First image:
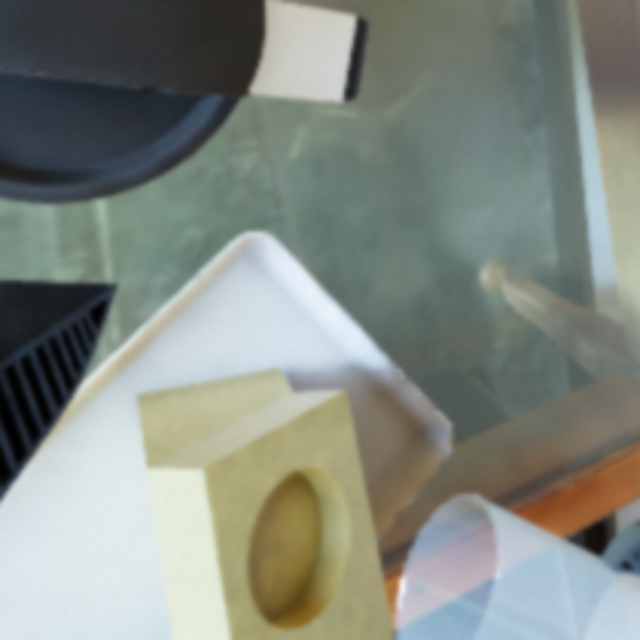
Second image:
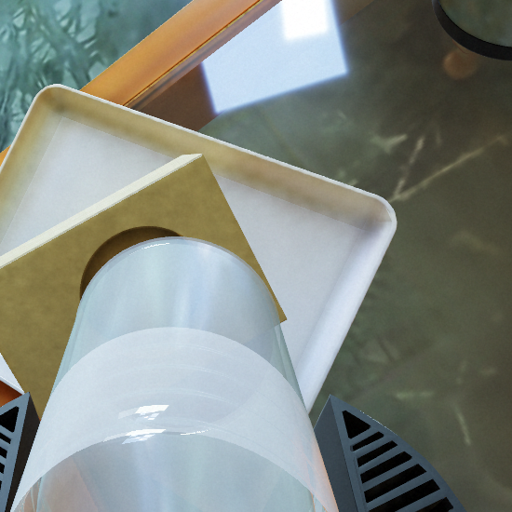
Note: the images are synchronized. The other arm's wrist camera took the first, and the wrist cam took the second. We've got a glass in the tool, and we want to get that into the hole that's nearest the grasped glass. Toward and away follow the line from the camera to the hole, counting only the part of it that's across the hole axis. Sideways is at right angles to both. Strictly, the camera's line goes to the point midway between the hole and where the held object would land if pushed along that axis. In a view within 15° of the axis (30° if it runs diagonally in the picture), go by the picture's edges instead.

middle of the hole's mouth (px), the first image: (302, 544)
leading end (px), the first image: (450, 581)
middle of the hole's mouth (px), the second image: (147, 293)
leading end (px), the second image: (175, 337)
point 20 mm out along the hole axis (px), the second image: (154, 302)
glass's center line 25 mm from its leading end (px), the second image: (175, 362)
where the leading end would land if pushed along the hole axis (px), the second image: (130, 279)
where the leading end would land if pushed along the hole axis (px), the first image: (287, 565)
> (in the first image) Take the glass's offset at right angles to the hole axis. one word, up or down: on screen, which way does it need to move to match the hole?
up
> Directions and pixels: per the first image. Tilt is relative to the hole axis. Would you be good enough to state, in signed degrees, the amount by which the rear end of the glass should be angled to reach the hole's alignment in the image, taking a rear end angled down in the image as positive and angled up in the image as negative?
-13°
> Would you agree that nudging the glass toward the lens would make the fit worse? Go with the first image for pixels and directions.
Yes
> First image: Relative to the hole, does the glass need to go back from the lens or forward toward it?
Back from the lens, 7.4 mm.
